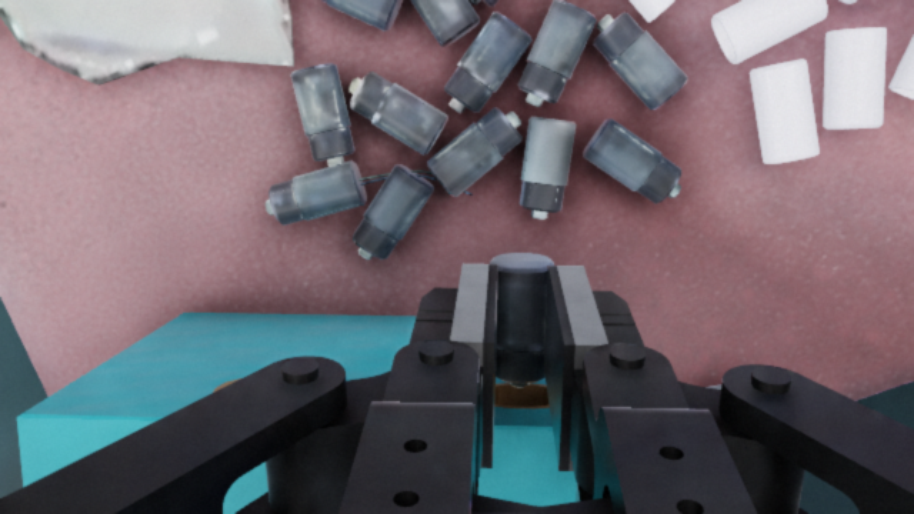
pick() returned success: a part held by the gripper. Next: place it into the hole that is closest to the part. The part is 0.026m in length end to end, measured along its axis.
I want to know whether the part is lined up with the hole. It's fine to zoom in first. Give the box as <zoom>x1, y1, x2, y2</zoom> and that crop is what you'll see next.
<zoom>450, 220, 660, 430</zoom>
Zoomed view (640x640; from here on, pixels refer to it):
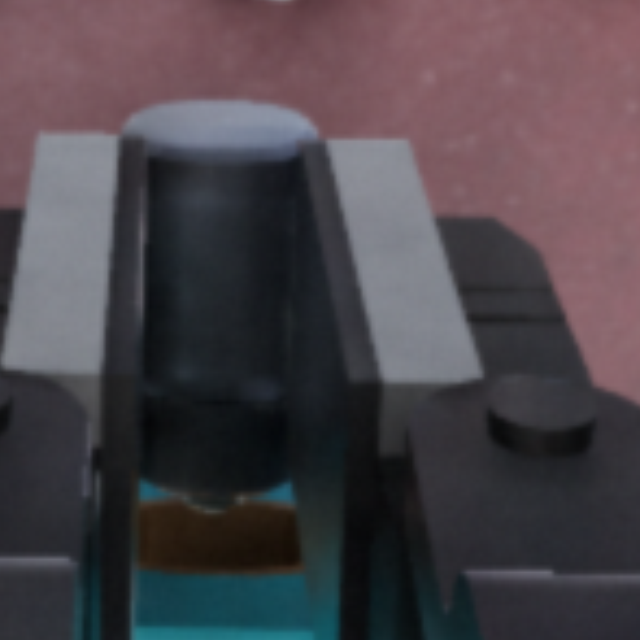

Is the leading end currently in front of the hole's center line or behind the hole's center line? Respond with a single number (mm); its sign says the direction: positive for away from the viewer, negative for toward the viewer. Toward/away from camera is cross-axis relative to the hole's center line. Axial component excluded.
-0.4

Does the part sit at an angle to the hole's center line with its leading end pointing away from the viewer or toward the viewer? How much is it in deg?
Away, 9 deg

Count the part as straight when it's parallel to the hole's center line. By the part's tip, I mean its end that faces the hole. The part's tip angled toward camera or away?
away
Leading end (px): (212, 500)
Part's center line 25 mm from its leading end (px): (219, 145)
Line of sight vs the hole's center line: 70 deg
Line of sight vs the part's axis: 62 deg
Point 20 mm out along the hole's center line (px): (222, 241)
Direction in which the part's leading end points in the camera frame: [0.01, 0.94, 0.33]
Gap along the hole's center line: 2.5 mm
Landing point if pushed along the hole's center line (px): (212, 536)
